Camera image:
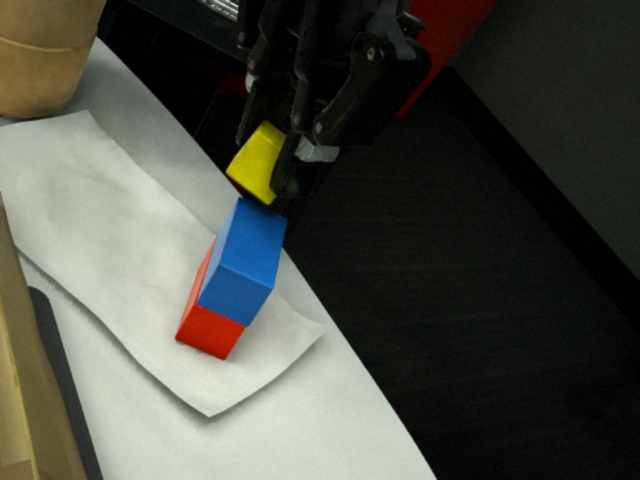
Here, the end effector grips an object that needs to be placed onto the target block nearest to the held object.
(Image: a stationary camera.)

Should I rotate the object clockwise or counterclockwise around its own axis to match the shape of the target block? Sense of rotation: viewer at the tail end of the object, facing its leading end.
counterclockwise

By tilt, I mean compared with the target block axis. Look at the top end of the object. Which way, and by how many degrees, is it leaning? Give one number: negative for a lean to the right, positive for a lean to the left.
-9°

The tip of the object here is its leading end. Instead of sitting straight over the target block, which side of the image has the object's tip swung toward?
Left

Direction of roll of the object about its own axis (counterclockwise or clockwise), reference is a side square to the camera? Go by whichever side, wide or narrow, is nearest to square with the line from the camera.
counterclockwise

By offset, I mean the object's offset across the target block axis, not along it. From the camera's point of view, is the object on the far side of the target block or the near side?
The far side

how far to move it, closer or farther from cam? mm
closer, 30 mm

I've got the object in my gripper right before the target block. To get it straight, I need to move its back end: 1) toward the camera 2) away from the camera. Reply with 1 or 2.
1
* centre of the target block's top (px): [255, 239]
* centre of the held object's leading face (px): [250, 182]
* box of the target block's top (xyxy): [218, 194, 288, 289]
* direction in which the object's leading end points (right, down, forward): [-0.62, 0.72, 0.30]
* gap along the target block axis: 8 mm
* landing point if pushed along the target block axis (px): [244, 193]
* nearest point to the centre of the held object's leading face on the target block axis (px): [262, 228]
